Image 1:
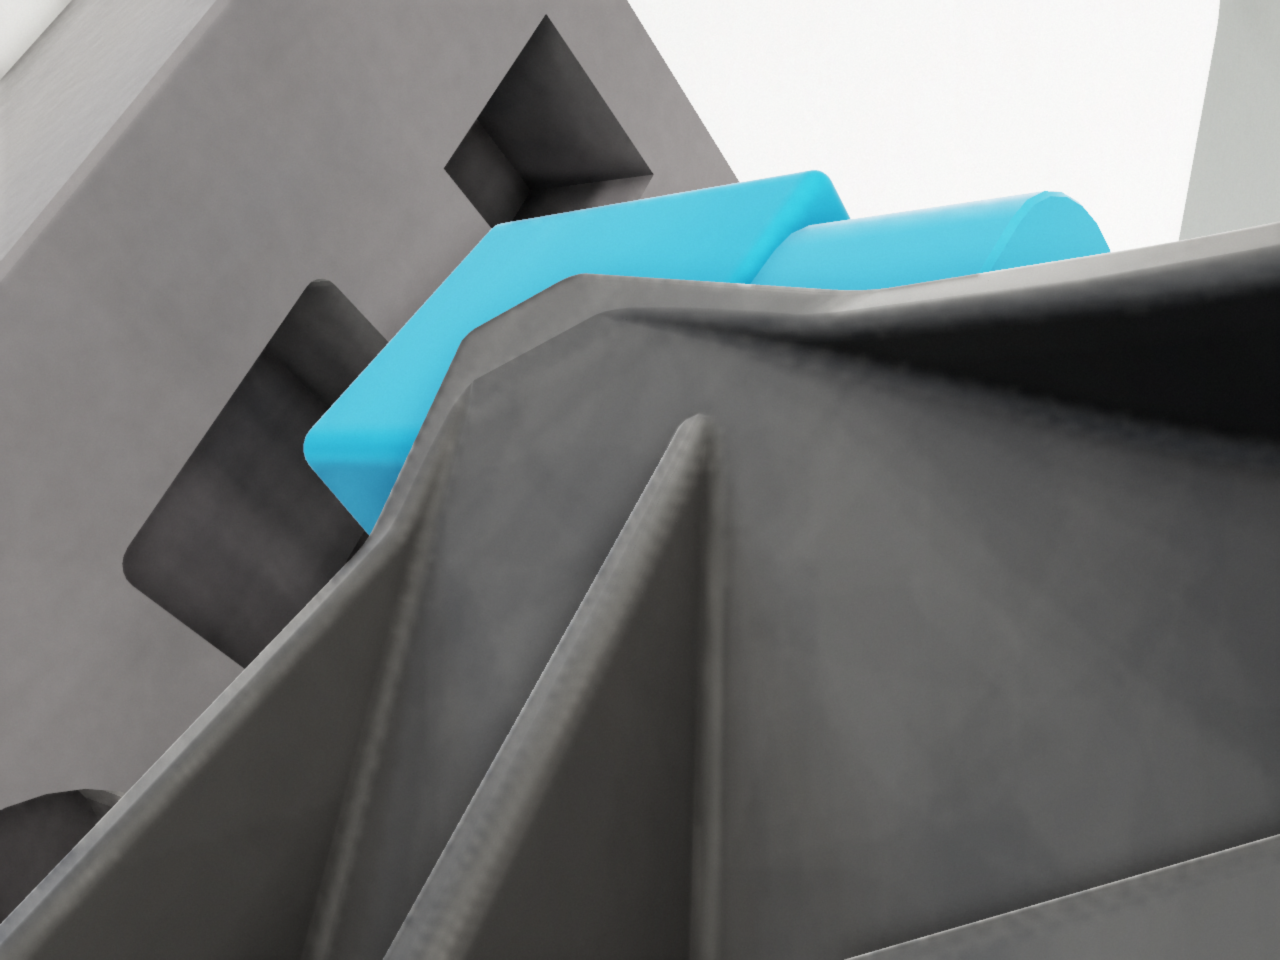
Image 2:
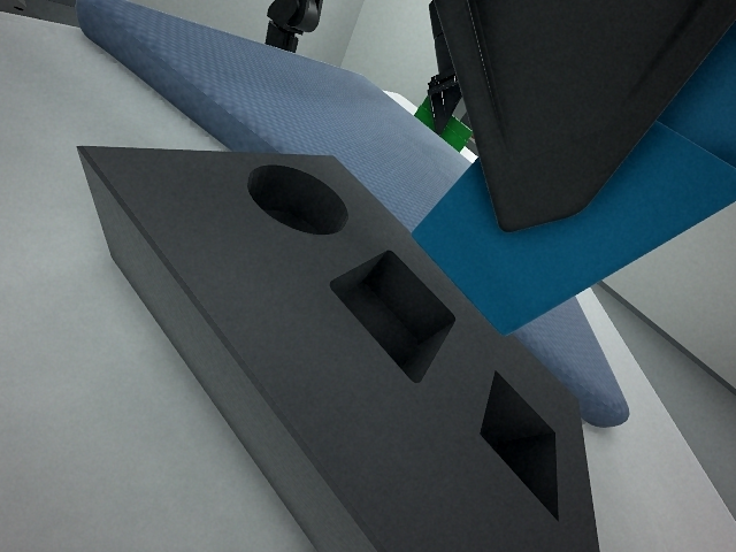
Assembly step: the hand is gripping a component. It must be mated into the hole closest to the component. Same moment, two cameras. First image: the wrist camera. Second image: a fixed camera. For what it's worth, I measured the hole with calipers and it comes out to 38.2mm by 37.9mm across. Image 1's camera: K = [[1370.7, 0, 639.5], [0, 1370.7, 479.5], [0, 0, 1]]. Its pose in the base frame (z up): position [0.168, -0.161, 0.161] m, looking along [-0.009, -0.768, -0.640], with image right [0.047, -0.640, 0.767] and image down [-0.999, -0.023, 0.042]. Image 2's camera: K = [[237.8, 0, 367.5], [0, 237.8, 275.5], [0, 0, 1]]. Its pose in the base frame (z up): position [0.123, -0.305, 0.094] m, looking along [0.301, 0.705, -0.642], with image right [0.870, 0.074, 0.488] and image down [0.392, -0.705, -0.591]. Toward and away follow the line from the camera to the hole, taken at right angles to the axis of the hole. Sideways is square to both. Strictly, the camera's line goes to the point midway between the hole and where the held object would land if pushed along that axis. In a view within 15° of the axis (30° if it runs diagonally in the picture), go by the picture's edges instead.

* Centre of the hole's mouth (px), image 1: (344,520)
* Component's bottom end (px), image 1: (501,453)
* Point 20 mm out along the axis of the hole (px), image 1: (472,533)
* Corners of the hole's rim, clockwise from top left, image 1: (319,268), (520,483), (368,760), (111,570)
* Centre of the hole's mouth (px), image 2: (400,303)
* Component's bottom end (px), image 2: (471,270)
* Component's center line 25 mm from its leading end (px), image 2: (557,198)
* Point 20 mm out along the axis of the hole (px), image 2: (441,266)
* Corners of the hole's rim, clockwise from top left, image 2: (325,283), (390,248), (457,318), (417,387)
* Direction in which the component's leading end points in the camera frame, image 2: [-0.52, 0.63, 0.57]
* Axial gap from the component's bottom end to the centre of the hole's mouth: 23.6 mm
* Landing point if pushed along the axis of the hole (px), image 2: (419,311)
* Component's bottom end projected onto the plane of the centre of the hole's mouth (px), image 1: (347,447)
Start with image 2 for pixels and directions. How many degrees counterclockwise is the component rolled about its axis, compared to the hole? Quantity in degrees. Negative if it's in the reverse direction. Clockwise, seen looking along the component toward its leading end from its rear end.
-8.8
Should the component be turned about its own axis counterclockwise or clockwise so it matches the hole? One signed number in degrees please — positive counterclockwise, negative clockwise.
8.8
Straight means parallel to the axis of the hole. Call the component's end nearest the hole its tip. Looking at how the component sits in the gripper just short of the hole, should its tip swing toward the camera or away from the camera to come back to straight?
Its tip should swing 4.7° away from the camera.
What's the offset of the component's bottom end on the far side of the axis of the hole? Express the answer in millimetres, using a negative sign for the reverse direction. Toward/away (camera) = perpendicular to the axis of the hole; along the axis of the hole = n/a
5.0
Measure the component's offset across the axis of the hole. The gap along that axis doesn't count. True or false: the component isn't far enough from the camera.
False
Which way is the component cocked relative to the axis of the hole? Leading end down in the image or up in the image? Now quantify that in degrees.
Down, 1.2°
